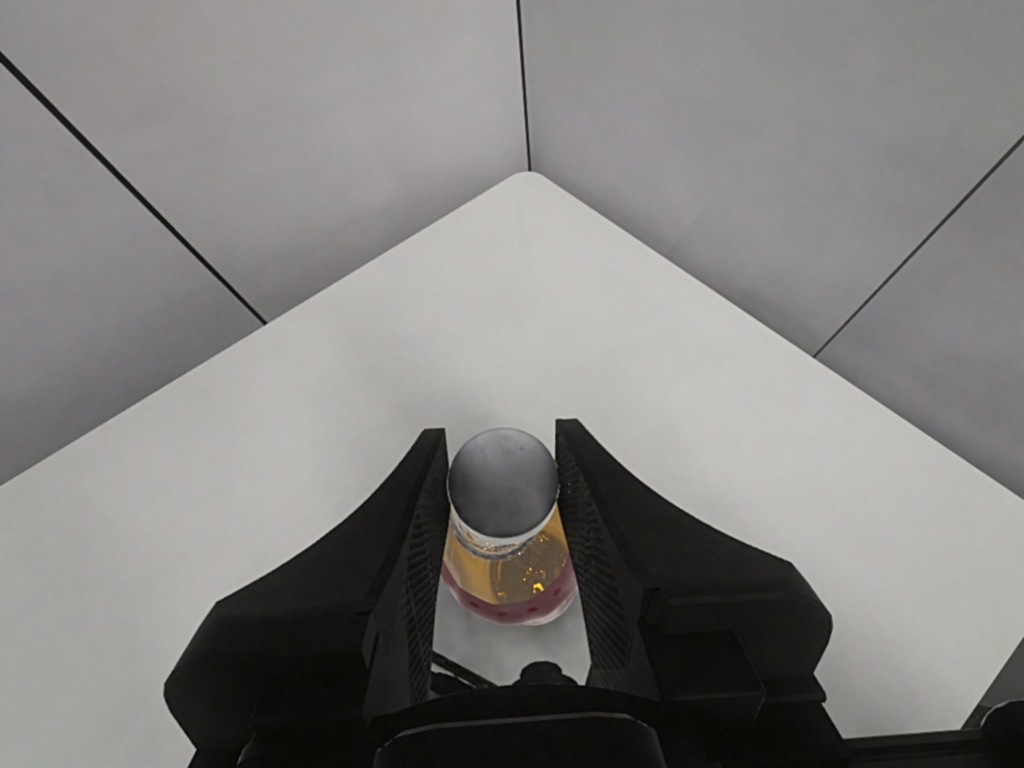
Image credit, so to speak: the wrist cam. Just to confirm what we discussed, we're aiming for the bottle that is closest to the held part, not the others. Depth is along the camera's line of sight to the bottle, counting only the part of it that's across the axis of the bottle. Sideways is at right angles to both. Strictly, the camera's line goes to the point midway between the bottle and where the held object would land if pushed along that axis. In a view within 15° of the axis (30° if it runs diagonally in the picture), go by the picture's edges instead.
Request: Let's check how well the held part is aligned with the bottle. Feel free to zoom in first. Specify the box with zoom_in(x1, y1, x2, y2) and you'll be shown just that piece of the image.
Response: zoom_in(410, 420, 620, 630)
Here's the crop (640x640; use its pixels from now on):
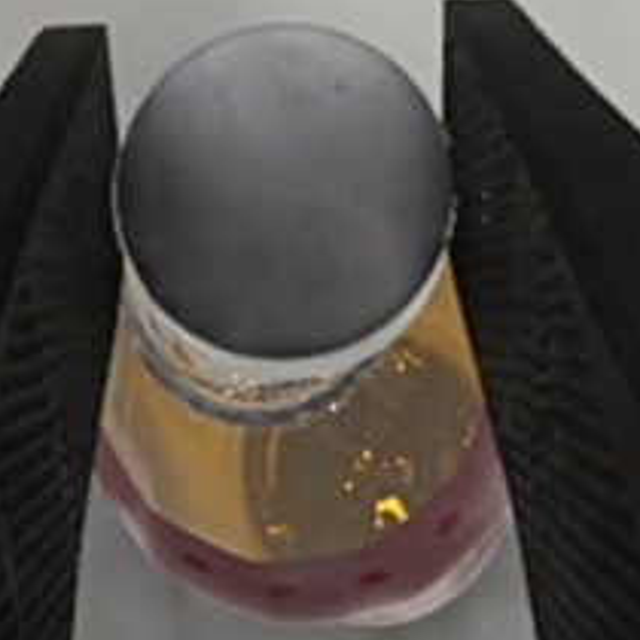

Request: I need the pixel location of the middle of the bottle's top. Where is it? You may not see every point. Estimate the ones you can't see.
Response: (241, 241)

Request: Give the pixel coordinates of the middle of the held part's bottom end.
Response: (289, 213)

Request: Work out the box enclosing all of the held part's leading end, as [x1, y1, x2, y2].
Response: [132, 64, 446, 379]

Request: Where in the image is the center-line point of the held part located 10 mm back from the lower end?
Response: (284, 185)

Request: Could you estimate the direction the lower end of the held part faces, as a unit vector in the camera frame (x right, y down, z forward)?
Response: [0.03, 0.47, 0.88]

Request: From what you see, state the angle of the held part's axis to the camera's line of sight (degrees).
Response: 14°

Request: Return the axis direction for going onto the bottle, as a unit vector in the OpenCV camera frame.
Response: [0.10, 0.48, 0.87]

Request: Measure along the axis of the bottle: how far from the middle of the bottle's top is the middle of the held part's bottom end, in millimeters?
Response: 5 mm

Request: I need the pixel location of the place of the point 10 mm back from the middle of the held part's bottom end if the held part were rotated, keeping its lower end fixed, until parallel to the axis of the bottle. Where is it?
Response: (276, 183)

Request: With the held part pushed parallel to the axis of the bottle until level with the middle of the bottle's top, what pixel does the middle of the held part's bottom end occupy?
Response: (295, 227)

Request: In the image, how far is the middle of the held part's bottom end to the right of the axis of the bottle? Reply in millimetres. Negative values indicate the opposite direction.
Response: 5

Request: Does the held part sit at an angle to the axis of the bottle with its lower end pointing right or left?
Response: left

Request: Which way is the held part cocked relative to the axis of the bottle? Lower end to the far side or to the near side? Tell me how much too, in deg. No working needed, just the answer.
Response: far side, 3°

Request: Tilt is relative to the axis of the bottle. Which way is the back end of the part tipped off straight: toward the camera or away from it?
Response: The back end is tipped toward the camera.

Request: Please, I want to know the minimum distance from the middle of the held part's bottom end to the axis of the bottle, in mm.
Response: 5 mm
